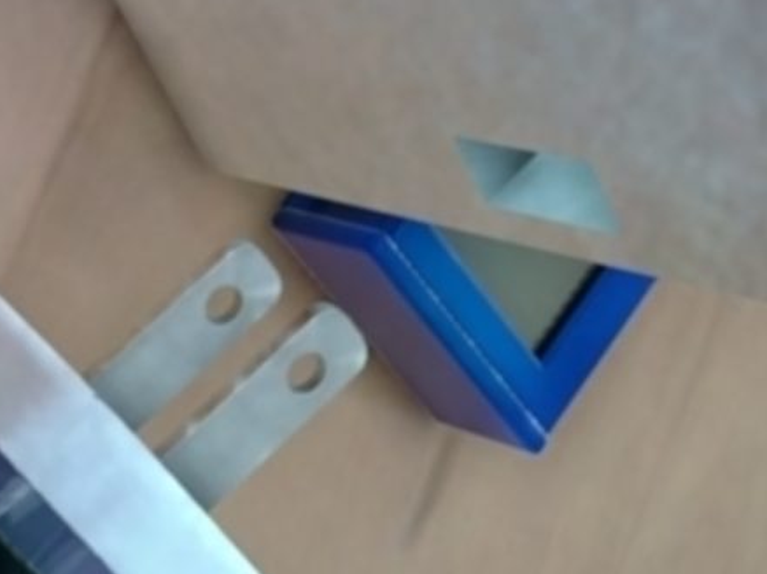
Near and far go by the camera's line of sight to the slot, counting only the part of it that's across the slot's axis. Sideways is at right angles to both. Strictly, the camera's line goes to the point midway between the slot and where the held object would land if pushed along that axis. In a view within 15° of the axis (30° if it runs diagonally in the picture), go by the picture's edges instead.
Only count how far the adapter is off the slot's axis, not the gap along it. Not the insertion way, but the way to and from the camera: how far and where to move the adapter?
0.9 mm closer to the camera
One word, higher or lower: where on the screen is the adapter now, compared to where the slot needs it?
higher
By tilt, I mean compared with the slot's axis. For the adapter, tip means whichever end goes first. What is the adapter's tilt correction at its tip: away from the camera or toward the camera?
The tip needs 16° away from the camera.
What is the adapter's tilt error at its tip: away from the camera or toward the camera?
The tip is off by 16° toward the camera.
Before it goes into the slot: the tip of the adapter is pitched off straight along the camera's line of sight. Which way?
Toward the lens
